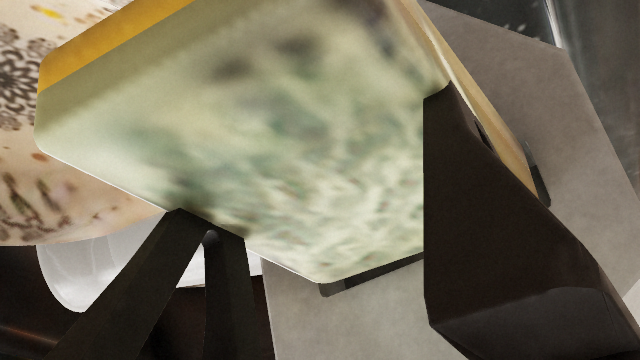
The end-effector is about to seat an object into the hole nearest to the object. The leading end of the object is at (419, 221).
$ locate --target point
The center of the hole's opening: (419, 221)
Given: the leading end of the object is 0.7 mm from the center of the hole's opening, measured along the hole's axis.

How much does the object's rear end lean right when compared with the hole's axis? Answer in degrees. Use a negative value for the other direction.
-1
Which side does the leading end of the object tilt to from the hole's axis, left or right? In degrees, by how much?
1° right
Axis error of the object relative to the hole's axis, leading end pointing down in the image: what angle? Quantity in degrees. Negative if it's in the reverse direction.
1
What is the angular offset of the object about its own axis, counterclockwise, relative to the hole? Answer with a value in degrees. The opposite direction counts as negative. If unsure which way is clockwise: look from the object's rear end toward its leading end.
-4
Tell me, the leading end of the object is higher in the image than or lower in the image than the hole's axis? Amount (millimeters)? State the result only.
0.6 mm lower
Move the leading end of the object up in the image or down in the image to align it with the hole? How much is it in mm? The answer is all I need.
0.6 mm up
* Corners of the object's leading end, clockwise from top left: (319, 228), (519, 151), (538, 213), (327, 286)
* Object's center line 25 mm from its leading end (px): (381, 192)
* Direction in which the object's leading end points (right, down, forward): [0.52, 0.37, 0.77]
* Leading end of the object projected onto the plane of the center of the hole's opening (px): (420, 222)
